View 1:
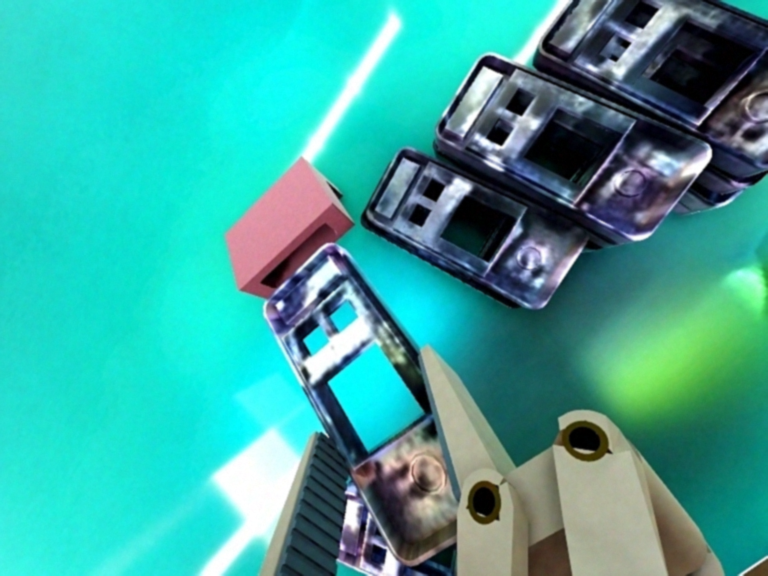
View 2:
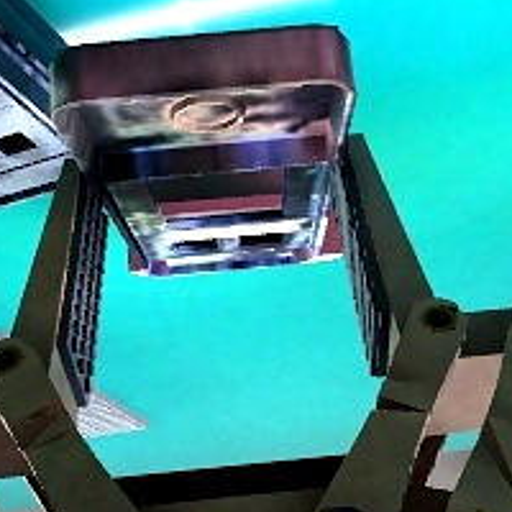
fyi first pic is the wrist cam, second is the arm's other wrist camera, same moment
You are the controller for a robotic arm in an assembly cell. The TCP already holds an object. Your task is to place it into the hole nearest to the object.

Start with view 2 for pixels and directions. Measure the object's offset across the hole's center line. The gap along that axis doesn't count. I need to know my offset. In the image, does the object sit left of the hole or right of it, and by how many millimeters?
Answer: Left of it, 2.1 mm
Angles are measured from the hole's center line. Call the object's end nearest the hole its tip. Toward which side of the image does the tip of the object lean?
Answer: Right
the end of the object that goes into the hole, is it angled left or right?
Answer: right
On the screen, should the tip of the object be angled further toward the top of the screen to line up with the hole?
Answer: Yes
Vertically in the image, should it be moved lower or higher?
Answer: Higher
